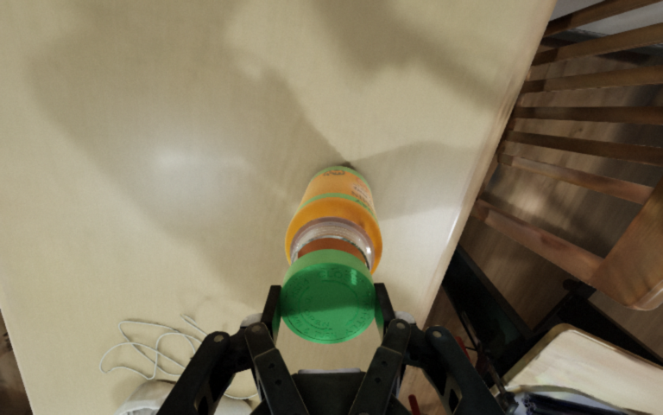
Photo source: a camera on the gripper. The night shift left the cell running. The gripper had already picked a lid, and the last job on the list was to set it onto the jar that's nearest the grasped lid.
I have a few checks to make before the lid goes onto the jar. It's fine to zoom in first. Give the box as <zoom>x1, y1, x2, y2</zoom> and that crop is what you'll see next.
<zoom>260, 170, 440, 350</zoom>
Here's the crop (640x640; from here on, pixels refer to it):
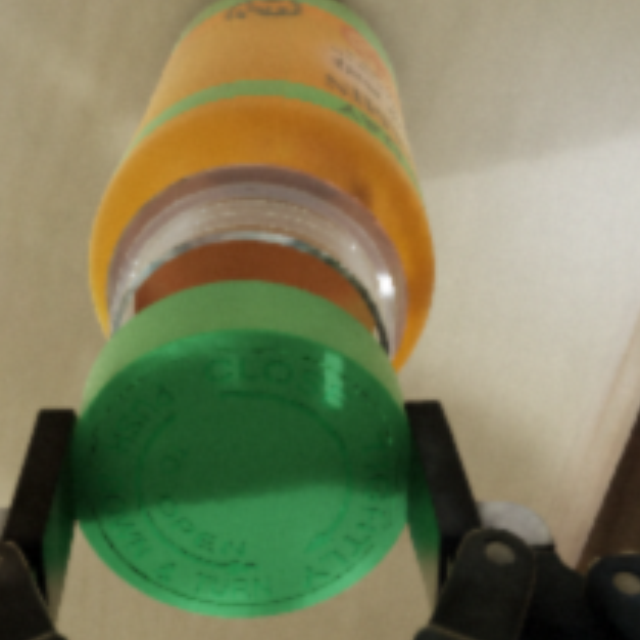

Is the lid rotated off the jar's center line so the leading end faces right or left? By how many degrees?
4° left

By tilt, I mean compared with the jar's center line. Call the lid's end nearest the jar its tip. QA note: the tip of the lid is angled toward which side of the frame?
Left

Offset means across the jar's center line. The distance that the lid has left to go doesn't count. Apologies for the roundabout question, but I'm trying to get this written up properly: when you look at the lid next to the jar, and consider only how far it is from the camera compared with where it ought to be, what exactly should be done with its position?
Move it closer to the camera

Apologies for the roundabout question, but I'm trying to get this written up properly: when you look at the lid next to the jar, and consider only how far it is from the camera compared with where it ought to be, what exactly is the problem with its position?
It's too far from the camera
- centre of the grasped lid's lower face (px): (242, 424)
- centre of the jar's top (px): (248, 358)
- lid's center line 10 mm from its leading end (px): (243, 455)
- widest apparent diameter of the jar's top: 281 px
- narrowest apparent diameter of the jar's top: 240 px
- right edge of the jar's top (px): (389, 375)
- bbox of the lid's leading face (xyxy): [80, 280, 403, 553]
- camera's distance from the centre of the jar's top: 21.0 cm
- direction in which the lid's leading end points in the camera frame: [-0.02, -0.34, 0.94]
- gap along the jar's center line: 7 mm
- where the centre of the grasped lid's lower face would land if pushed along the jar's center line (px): (245, 404)
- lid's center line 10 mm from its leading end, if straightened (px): (239, 455)
